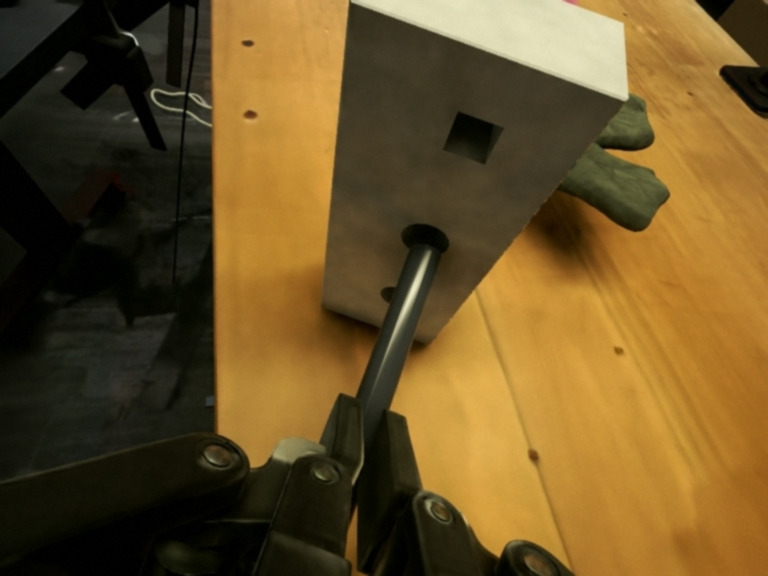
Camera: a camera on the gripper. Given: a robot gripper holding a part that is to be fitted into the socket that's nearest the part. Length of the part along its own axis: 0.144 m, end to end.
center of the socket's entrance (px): (424, 240)
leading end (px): (427, 249)
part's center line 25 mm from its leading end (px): (404, 315)
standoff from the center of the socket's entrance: 3 mm
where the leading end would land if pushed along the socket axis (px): (429, 242)
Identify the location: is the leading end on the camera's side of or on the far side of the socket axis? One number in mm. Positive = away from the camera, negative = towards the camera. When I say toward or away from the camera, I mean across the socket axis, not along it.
1
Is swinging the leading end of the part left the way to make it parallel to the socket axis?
yes
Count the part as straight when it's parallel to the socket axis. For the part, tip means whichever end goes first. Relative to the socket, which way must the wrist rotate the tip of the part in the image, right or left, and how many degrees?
Left, 3 degrees
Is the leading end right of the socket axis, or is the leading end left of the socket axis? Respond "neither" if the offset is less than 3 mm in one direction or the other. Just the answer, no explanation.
neither
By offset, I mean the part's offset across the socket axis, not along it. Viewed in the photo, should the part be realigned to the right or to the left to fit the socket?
Left
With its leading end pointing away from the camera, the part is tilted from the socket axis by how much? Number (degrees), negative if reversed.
-14
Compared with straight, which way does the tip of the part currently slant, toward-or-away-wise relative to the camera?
Toward the camera
